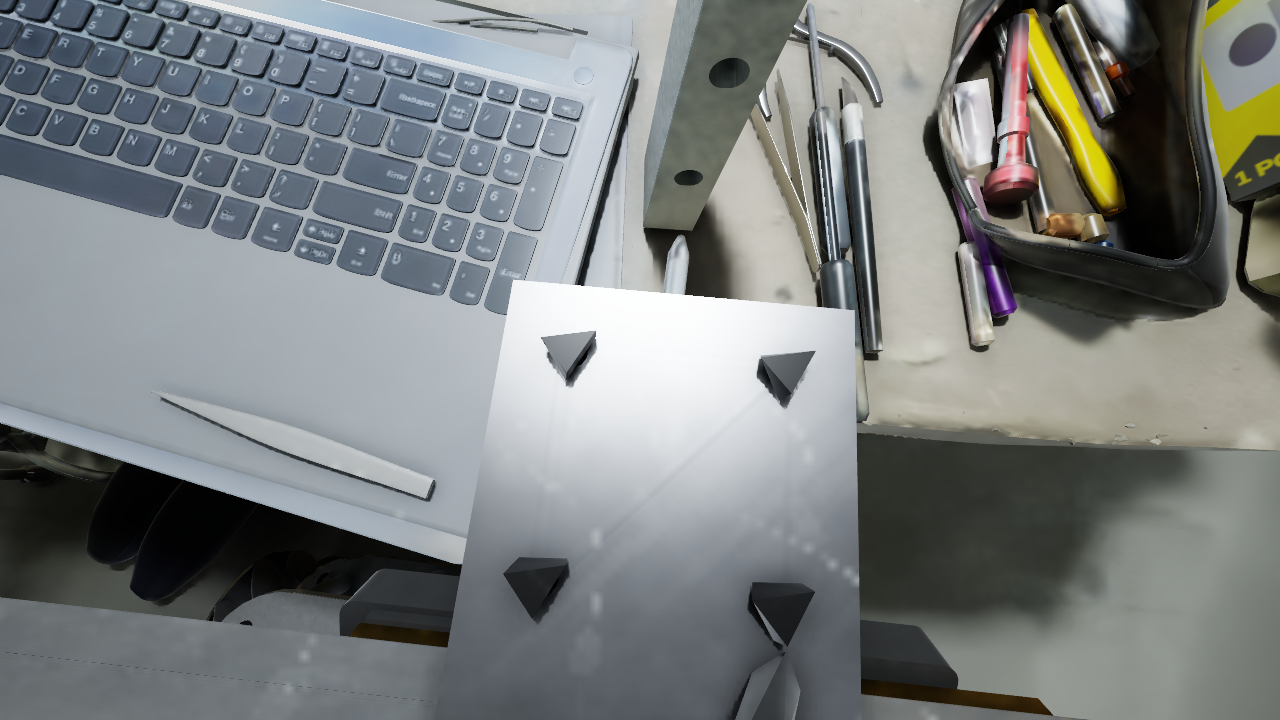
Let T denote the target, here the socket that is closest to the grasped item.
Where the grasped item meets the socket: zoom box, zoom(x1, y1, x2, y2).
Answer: zoom(610, 130, 810, 330)
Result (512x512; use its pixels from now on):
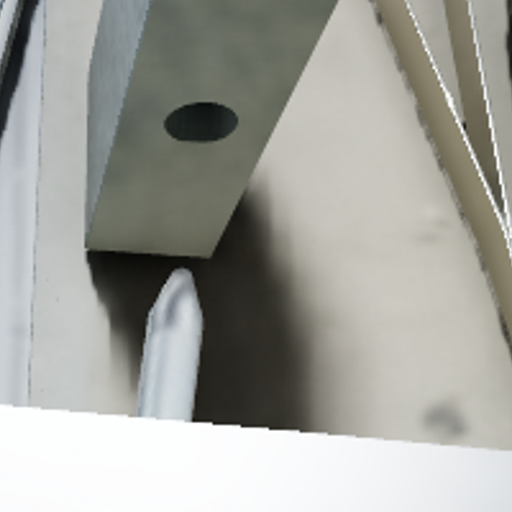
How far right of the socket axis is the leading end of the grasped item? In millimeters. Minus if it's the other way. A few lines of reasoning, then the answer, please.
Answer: Leading end at (182, 269), socket at (201, 123)
Gap along the axis ≈ 23.0 mm
Pushed straight in, it lands at (183, 122)
Its miss has a component of 17.9 px left
Scale that way ≈ 6.82 px/mm
Offset = 17.9 / 6.82 = 2.6 mm
Answer: -2.6
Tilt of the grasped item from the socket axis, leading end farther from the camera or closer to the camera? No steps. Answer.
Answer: farther
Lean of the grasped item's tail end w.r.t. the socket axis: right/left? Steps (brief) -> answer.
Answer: Leading end at (182, 269)
20 mm back along its center line: (167, 385)
If it were straight, that would be at (181, 402)
The difference has a component of 13.8 px left
At about 7.2 px/mm, that's 13.8 / 7.2 = 1.9 mm
Its tail end leans asin(1.9 / 20) = 5° that way, so its leading end points right
Answer: left
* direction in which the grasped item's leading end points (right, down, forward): [0.14, -0.90, 0.40]
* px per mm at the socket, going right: 6.8
